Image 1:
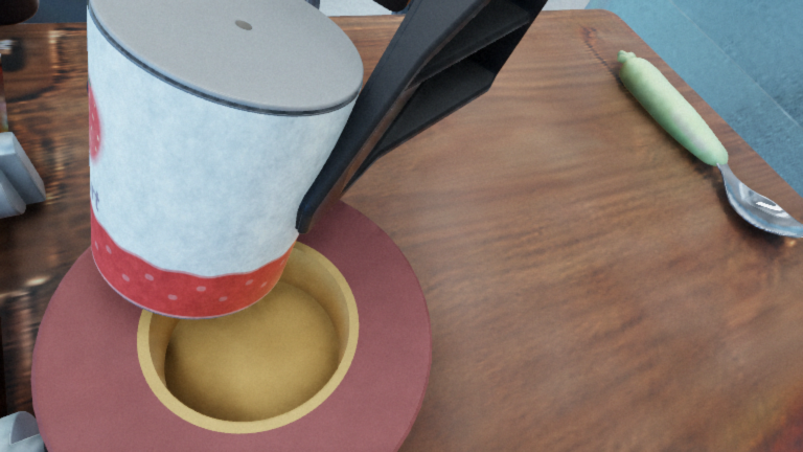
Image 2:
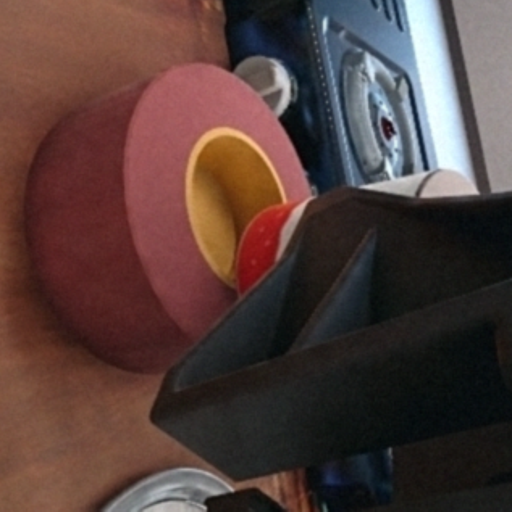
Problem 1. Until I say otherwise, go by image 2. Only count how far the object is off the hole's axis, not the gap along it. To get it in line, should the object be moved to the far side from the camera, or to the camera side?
To the camera side, 6.6 mm.

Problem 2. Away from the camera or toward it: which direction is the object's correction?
Toward the camera.

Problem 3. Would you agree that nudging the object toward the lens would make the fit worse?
No

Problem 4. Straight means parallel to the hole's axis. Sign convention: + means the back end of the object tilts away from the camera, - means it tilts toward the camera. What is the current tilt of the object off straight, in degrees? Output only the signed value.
-14

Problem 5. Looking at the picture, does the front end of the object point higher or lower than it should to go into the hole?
higher

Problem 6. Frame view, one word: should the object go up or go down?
up

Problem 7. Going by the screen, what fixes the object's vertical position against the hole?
Bring it higher
